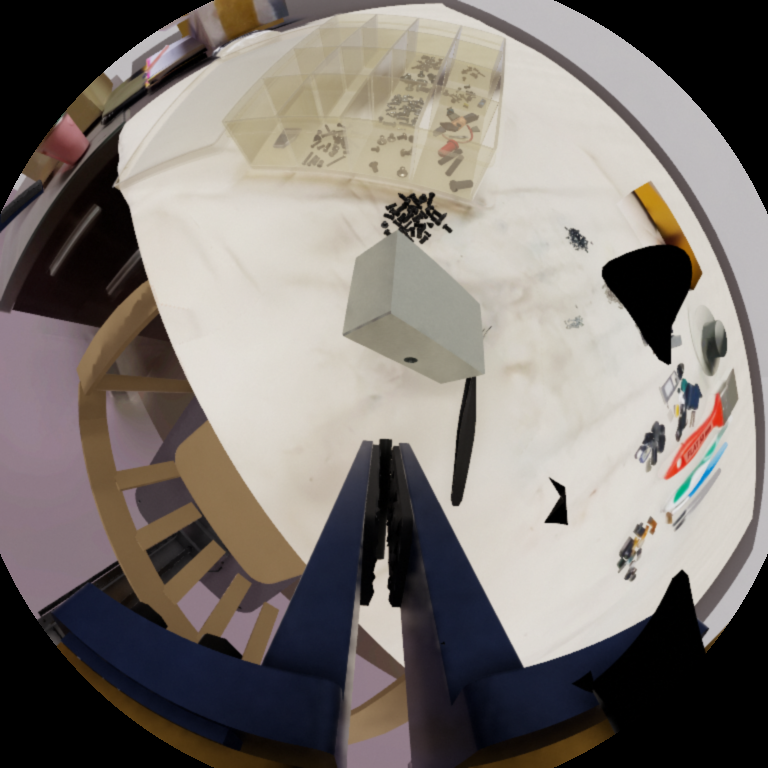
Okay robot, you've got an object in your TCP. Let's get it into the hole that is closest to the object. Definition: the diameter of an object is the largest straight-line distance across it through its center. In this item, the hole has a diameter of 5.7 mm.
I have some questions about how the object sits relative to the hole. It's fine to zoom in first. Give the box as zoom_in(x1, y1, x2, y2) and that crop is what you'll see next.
zoom_in(300, 330, 520, 550)
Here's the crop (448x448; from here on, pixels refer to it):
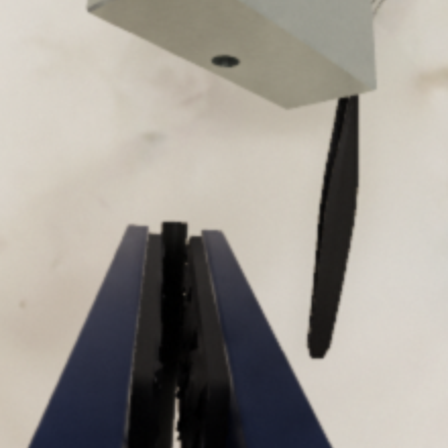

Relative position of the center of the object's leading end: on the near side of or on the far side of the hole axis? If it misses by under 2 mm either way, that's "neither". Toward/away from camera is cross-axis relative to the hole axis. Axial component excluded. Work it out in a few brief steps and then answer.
Leading end at (174, 222), hole at (225, 61)
Gap along the axis ≈ 33.5 mm
Pushed straight in, it lands at (188, 52)
Its miss has a component of 6.8 px to the near side
Scale that way ≈ 2.07 px/mm
Offset = 6.8 / 2.07 = 3.3 mm
Answer: Near side

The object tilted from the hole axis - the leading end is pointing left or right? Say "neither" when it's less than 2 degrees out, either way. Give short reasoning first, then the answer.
Leading end at (174, 222)
30 mm back along its center line: (163, 386)
If it were straight, that would be at (160, 388)
The difference has a component of 2.4 px right
At about 5.68 px/mm, that's 2.4 / 5.68 = 0.4 mm
Its rear end leans asin(0.4 / 30) = 1° that way, so its leading end points left
Answer: neither
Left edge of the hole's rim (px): (211, 60)
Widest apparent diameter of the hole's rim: 29 px
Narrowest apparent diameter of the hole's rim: 12 px
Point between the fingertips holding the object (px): (169, 300)
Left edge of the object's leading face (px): (161, 221)
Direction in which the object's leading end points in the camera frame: [0.07, -0.97, 0.25]
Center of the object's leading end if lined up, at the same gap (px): (215, 227)
